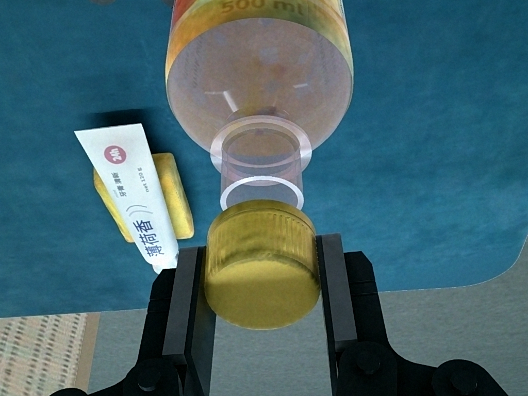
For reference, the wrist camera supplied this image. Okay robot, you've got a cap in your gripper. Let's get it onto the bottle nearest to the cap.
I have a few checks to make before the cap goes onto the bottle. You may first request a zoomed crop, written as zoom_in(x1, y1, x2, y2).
zoom_in(100, 50, 380, 330)
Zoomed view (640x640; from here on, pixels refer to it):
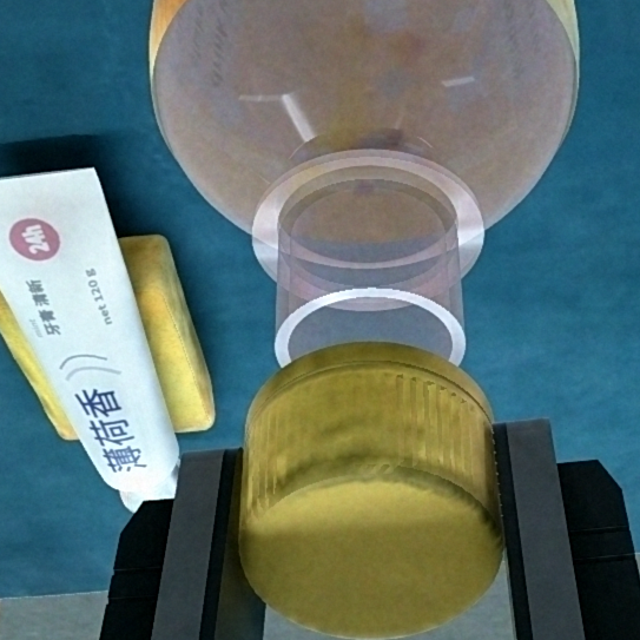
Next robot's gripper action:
Swing the cap's rear end 12.7° farther from the camera, pivoting on its leading end. Move the cap 5 mm farther from the camera. Then guide it straight on.
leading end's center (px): [370, 436]
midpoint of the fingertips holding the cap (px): [375, 525]
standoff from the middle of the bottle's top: 17 mm
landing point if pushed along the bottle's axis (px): [369, 328]
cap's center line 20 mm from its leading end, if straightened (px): [371, 583]
